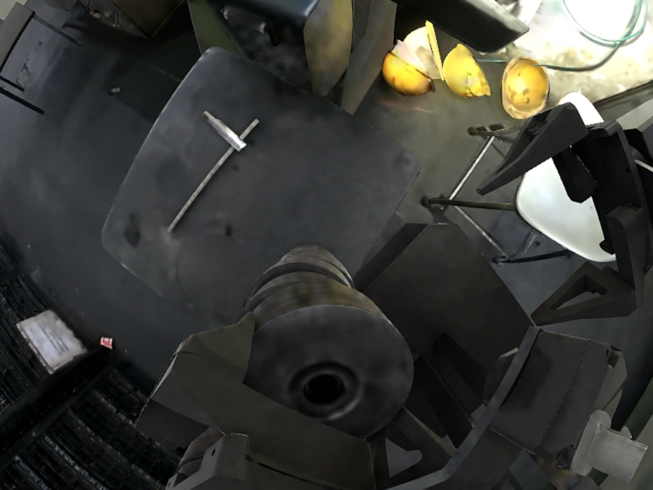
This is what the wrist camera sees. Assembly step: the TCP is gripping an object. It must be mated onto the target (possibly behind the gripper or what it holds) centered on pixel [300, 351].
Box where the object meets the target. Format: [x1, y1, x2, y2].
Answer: [140, 180, 450, 490]
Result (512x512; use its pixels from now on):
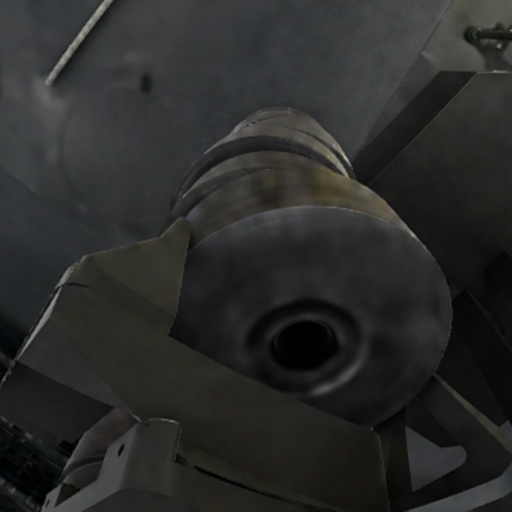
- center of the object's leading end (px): (290, 287)
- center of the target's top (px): (265, 283)
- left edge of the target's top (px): (150, 266)
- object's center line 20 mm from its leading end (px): (297, 315)
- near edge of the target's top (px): (277, 168)
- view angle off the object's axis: 31.0°
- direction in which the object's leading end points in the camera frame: [-0.14, -0.15, 0.98]
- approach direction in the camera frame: [-0.01, -0.08, 1.00]
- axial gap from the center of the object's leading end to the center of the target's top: 11 mm
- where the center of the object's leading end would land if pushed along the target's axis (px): (291, 275)
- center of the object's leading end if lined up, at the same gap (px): (263, 295)
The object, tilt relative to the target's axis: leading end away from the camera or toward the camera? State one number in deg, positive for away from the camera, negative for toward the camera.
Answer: -3.3
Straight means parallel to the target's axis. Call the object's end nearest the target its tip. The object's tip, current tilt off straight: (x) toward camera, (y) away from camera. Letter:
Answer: x
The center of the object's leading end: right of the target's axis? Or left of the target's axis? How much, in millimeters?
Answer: 10 mm right
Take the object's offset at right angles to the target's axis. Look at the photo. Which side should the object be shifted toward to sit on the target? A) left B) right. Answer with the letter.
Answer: A
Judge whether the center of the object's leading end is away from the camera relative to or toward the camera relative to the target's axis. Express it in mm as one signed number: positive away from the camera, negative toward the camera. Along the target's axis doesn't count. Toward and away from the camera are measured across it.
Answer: -5
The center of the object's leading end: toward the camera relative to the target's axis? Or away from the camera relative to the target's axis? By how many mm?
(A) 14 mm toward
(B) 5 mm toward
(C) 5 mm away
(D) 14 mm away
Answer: B
